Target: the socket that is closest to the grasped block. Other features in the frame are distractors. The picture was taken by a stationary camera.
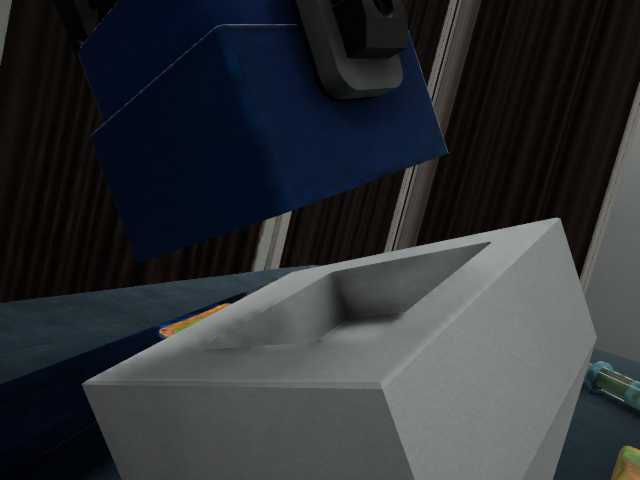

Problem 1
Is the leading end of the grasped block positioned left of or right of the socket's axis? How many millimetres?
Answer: left, 5.7 mm
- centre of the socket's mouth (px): x=346, y=294

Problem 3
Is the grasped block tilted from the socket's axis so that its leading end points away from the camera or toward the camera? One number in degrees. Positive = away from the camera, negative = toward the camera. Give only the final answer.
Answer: -1
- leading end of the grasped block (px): x=292, y=208
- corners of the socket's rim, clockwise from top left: x=195, y=350, x=331, y=271, x=493, y=240, x=373, y=338
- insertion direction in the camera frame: [0.34, 0.94, 0.10]
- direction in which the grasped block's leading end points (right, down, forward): [0.33, 0.94, 0.08]
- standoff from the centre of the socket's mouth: 28.1 mm

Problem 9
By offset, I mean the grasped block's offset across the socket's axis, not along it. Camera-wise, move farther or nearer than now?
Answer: Farther

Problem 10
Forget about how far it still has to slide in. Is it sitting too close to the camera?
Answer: Yes
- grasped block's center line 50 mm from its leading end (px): x=227, y=23

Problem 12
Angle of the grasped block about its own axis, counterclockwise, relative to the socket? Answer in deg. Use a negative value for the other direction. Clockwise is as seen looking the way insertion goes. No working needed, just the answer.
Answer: -2
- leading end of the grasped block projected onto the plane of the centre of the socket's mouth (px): x=328, y=306

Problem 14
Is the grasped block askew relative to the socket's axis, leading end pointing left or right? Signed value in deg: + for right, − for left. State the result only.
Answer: 0
